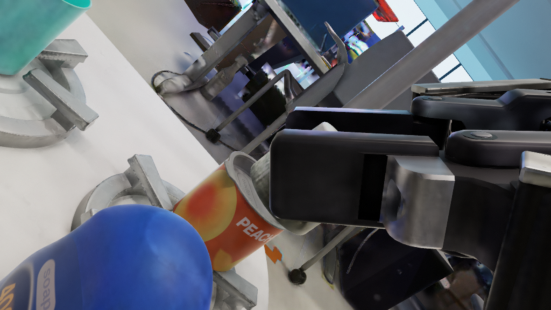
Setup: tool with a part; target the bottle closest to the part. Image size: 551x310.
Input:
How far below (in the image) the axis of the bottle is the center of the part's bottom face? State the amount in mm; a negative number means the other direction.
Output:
3.4
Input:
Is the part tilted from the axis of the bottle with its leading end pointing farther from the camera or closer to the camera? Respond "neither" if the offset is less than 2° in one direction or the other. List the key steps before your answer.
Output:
If it were straight, the part would be seen about 70° from end-on
It's seen about 69° from end-on
Its back end leans 70 - 69 = 1° closer to the camera, so its leading end points farther from the camera
Answer: neither
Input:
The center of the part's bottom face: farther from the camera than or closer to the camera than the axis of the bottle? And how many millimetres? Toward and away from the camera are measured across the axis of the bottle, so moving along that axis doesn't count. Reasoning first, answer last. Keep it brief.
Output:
Leading end at (279, 198), bottle at (192, 249)
Gap along the axis ≈ 30.9 mm
Pushed straight on, it lands at (206, 252)
Its miss has a component of 9.4 px farther from the camera
Scale that way ≈ 1.87 px/mm
Offset = 9.4 / 1.87 = 5.0 mm
Answer: 5.0 mm farther
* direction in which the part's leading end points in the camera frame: [-0.75, 0.59, 0.30]
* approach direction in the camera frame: [-0.75, 0.59, 0.28]
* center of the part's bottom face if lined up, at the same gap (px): (267, 192)
